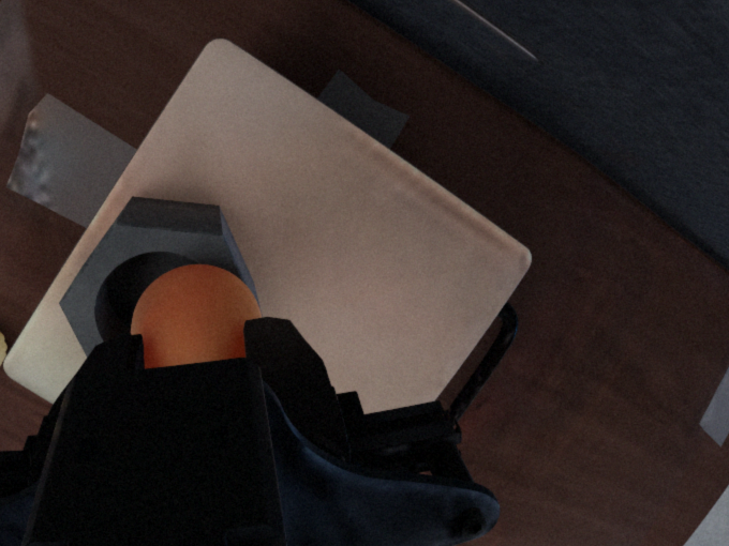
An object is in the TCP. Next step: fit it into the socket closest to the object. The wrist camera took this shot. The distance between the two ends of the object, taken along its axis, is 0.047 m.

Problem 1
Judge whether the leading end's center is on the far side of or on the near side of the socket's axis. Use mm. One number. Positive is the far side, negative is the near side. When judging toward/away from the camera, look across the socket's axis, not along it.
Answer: 1.3

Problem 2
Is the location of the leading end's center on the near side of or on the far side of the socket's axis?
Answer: far side
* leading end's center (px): (198, 325)
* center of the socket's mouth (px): (161, 315)
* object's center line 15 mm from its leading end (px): (198, 345)
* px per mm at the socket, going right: 3.6
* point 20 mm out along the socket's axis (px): (156, 341)
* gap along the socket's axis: 1.5 mm
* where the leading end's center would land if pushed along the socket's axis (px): (198, 324)
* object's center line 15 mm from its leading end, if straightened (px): (198, 345)
